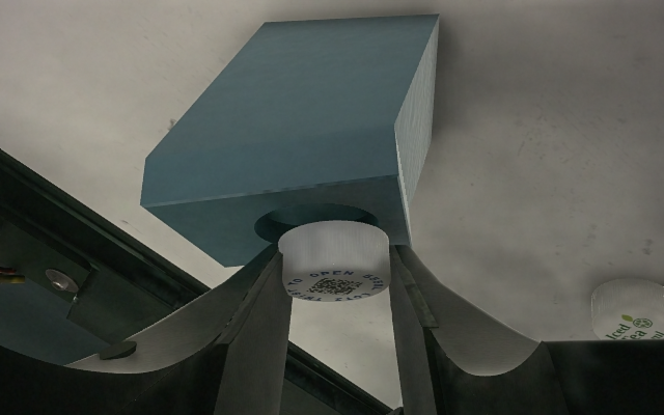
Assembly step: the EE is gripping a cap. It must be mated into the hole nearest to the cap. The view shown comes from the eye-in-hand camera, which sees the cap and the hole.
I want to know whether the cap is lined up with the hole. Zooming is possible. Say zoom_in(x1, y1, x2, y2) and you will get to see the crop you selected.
zoom_in(190, 70, 510, 390)
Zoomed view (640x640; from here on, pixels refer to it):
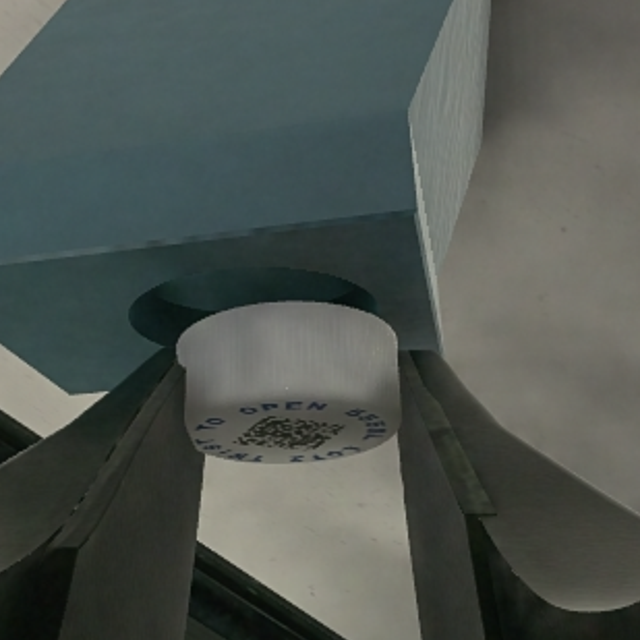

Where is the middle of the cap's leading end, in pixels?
[286, 347]

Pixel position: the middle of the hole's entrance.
[254, 317]

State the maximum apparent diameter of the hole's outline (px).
250 px

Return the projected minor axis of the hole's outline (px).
90 px

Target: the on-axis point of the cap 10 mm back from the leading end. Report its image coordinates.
[289, 416]

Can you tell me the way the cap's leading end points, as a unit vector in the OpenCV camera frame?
[-0.03, -0.90, 0.44]

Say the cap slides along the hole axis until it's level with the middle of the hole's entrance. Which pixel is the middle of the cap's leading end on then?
[285, 315]

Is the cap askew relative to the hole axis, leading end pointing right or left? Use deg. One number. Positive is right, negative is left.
0

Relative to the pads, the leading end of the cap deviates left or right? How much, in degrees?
left, 1°

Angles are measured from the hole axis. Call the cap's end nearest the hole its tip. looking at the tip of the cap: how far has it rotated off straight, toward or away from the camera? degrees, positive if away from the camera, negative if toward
+3°
